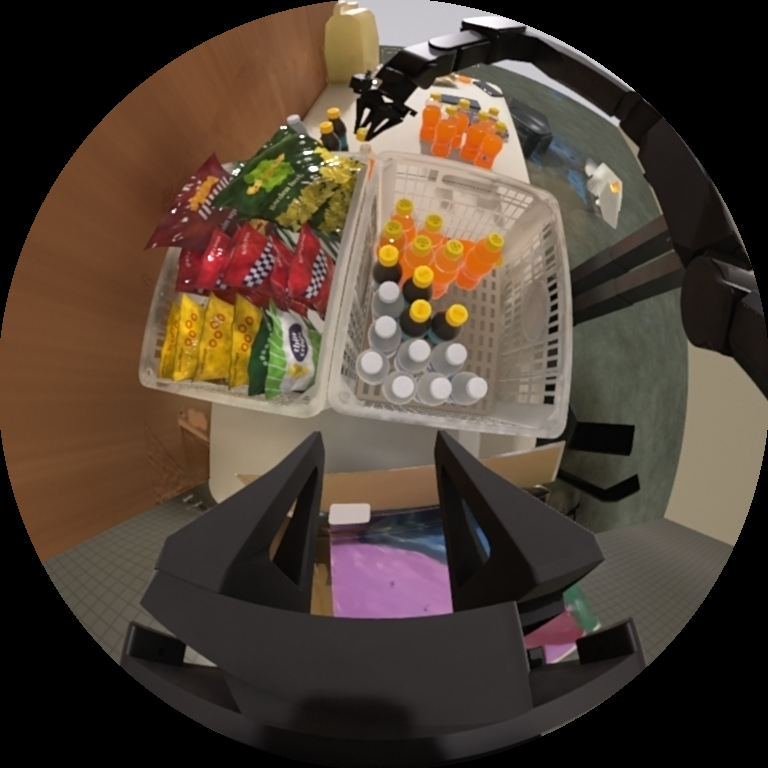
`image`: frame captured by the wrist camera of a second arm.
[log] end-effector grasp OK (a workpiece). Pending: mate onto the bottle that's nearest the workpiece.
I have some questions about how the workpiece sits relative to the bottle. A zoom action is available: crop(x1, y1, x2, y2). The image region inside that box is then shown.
crop(320, 90, 420, 190)
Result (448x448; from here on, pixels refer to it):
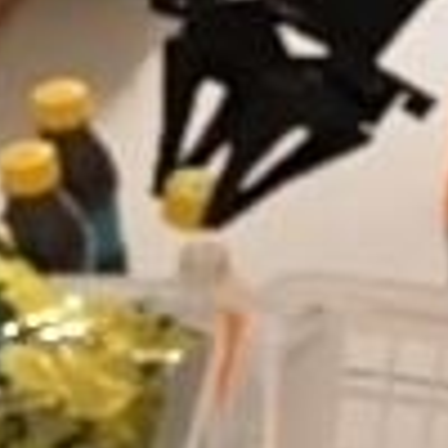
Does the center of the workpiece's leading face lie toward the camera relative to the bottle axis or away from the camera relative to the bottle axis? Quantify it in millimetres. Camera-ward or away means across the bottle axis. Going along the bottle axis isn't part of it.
Can't tell exactly from this view: probably between 13 mm toward and 3 mm away. A closer look or another angle would help.
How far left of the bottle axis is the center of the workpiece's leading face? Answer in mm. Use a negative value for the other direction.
4
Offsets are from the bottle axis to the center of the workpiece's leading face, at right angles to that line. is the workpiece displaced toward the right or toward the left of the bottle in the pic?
toward the left
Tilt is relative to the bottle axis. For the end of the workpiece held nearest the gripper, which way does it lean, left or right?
right
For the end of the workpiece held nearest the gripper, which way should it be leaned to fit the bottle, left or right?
left
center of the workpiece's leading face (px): (193, 217)
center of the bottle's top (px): (203, 253)
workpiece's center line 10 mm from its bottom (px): (197, 200)
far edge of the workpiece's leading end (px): (192, 201)
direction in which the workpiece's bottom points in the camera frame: [-0.22, 0.06, 0.97]
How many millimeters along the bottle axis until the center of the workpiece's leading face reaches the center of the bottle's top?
Hard to tell from this far: roughly 0 to 59 mm. A closer look would help.
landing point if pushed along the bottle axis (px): (195, 259)
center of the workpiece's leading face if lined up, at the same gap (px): (201, 211)
